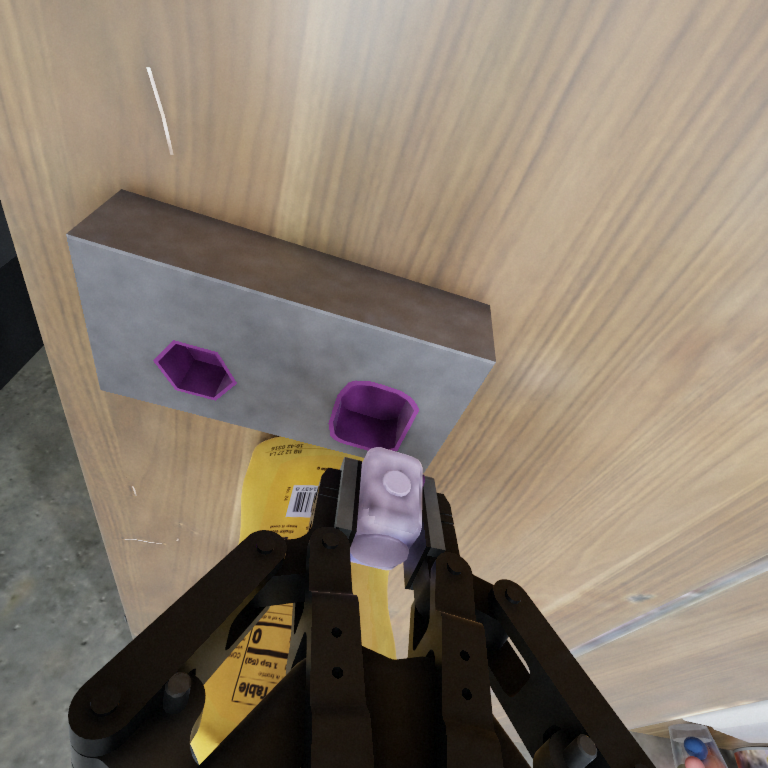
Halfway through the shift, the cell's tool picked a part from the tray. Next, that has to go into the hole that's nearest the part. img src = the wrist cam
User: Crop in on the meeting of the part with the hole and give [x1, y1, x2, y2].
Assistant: [200, 320, 480, 600]
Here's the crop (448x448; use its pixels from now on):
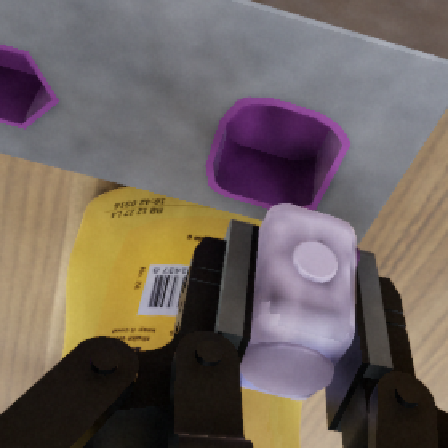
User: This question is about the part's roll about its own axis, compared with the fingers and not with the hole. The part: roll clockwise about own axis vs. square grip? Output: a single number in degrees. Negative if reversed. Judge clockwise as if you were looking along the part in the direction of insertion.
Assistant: 1
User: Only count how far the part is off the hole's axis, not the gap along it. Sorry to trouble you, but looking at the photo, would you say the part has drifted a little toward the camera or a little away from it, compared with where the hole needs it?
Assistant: away
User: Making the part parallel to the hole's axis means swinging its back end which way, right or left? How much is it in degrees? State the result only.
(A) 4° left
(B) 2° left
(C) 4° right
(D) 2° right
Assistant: B
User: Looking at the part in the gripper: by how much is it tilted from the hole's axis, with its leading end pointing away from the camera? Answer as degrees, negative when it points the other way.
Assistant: 3
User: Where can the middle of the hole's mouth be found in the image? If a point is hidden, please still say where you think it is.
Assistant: [274, 159]
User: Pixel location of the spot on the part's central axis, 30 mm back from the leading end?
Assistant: [288, 354]
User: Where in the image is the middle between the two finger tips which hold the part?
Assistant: [290, 281]
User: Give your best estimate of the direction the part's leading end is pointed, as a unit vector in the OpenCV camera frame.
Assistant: [0.07, -0.66, 0.75]
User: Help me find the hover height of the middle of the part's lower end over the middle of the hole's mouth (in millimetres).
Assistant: 24 mm
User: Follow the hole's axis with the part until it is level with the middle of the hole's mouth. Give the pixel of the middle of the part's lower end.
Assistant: [305, 168]
